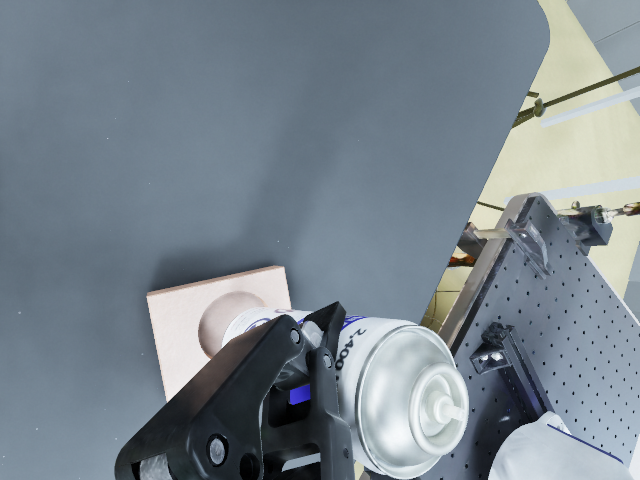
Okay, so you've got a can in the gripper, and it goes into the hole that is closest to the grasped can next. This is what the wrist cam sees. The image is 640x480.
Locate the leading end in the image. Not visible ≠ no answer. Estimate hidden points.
[256, 344]
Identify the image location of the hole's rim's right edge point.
[273, 325]
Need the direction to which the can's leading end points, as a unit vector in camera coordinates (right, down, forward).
[-0.53, 0.13, 0.84]
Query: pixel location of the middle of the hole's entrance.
[237, 328]
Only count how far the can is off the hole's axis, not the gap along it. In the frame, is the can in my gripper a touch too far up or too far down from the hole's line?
down
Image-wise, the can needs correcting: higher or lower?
Higher
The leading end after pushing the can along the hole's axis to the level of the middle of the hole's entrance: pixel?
[248, 336]
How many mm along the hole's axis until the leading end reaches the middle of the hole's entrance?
Can't tell exactly at this size: probably 24 to 57 mm. A closer look would settle it.
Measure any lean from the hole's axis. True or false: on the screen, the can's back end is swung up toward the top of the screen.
True
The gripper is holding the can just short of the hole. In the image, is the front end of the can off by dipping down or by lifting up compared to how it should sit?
down
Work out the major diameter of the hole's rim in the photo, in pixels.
79
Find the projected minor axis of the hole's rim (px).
71
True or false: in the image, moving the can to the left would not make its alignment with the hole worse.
True
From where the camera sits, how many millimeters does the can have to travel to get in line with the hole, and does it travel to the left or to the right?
9.5 mm, to the left
